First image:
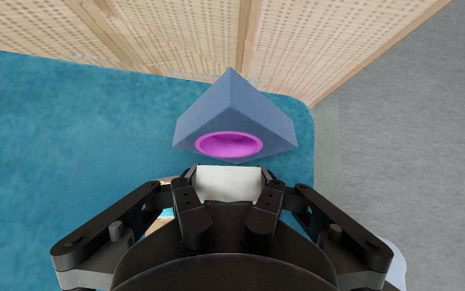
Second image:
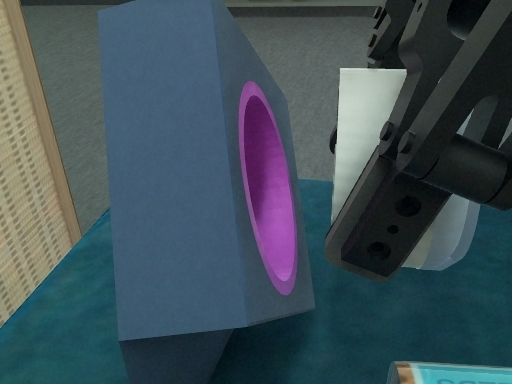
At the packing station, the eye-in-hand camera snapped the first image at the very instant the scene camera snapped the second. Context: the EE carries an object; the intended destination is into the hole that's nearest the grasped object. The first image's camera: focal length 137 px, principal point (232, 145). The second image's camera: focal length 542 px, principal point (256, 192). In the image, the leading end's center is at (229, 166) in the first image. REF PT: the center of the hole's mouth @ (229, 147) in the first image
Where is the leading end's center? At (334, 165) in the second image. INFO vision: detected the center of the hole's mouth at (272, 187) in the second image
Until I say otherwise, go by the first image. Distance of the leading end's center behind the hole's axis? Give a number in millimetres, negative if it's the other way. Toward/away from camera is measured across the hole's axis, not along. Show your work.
The first image: leading end at (229, 166), hole at (229, 147)
The second image: leading end at (334, 165), hole at (272, 187)
Let g be the gap along the axis, d the offset away from the first image's camera, and s the offset to the right in the first image
s ≈ 0.4 mm
In the first image it looks 19.7 mm out along the axis: 0.92 g + 0.38 d = 19.7
In the second image it looks -3.7 mm across the axis (down is positive): 0.87 d - 0.49 s = -3.7
Solving: g = 23.1 mm, d = -4.0 mm
Answer: -4.0
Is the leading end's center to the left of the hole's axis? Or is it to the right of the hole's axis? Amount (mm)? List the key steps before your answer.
Leading end at (229, 166), hole at (229, 147)
Gap along the axis ≈ 22.9 mm
Pushed straight in, it lands at (229, 146)
Its miss has a component of 0.3 px to the right
Scale that way ≈ 0.89 px/mm
Offset = 0.3 / 0.89 = 0.3 mm
Answer: Right, 0.3 mm
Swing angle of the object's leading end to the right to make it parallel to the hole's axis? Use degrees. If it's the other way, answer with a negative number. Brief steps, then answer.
Leading end at (229, 166)
30 mm back along its center line: (228, 196)
If it were straight, that would be at (228, 197)
The difference has a component of 0.6 px to the left
At about 1.02 px/mm, that's 0.6 / 1.02 = 0.6 mm
Its rear end leans asin(0.6 / 30) = 1° that way, so its leading end points to the right
Answer: -1
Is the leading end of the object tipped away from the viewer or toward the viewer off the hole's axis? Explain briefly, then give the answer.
If it were straight, the object would be seen about 75° from end-on
It's seen about 89° from end-on
Its rear end leans 89 - 75 = 14° away from the viewer, so its leading end points toward the viewer
Answer: Toward
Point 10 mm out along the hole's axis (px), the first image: (228, 155)
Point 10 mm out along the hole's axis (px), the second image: (300, 182)
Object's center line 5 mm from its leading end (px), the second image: (349, 166)
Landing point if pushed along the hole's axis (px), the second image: (269, 177)
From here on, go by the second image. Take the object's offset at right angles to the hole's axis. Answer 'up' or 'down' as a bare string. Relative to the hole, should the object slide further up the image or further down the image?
down
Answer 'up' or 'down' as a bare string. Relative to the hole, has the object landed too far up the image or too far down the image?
up
